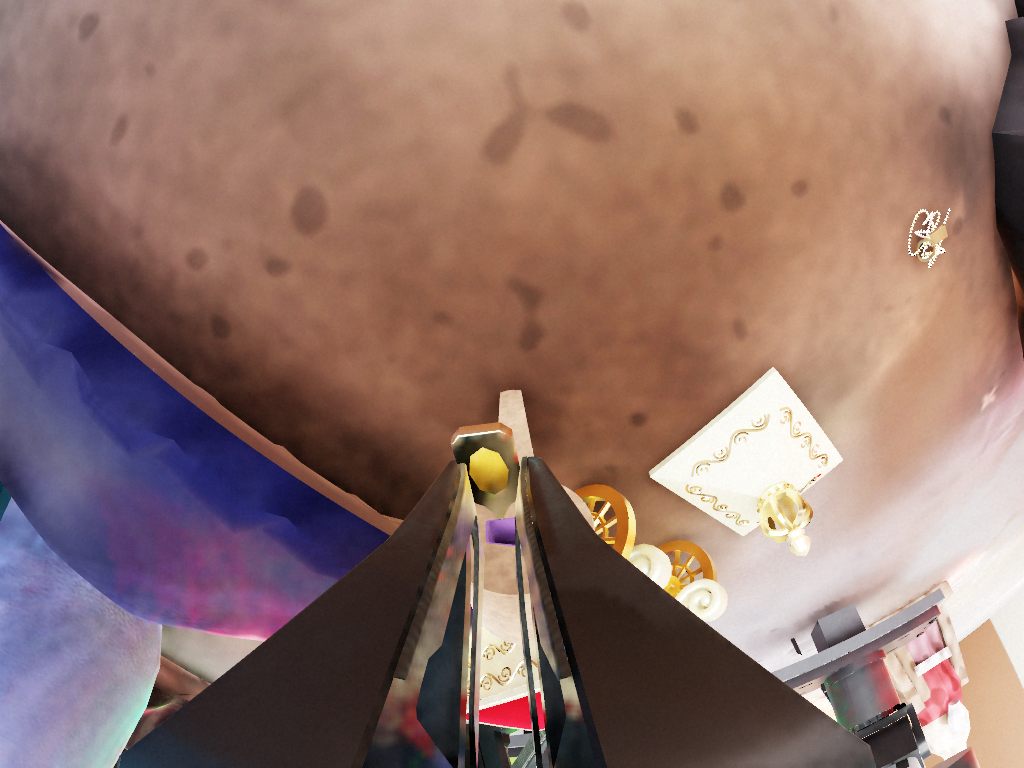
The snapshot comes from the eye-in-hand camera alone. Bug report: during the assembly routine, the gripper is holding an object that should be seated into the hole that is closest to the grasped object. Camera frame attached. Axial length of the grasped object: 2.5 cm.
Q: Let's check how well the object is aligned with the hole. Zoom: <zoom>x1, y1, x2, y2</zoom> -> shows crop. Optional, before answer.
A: <zoom>360, 390, 640, 670</zoom>
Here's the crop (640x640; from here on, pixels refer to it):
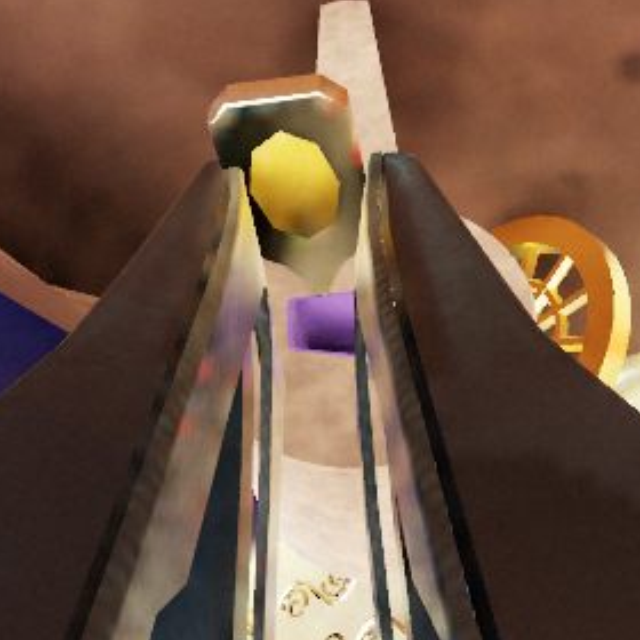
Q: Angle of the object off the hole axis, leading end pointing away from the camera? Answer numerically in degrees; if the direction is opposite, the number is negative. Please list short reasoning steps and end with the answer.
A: If it were straight, the object would be seen about 39° from end-on
It's seen about 43° from end-on
Its back end leans 43 - 39 = 4° away from the camera, so its leading end points towards the camera
Answer: -4
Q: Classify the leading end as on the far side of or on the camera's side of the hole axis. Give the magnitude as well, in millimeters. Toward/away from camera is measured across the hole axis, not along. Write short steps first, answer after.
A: Leading end at [325, 288], hole at [365, 322]
Gap along the axis ≈ 23.4 mm
Pushed straight in, it lands at [356, 411]
Its miss has a component of 84.8 px towards the camera
Scale that way ≈ 6.87 px/mm
Offset = 84.8 / 6.87 = 12.3 mm
Answer: camera's side, 12.3 mm
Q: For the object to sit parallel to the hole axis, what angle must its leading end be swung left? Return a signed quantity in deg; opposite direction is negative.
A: 1
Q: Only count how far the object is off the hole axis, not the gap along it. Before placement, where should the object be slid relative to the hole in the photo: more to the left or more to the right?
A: It should be slid more to the right.
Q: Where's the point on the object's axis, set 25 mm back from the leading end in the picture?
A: [274, 87]
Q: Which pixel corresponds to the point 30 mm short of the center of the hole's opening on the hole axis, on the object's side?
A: [329, 149]
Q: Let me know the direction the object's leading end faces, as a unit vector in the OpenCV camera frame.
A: [0.16, 0.84, 0.51]
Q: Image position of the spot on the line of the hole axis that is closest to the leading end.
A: [338, 193]
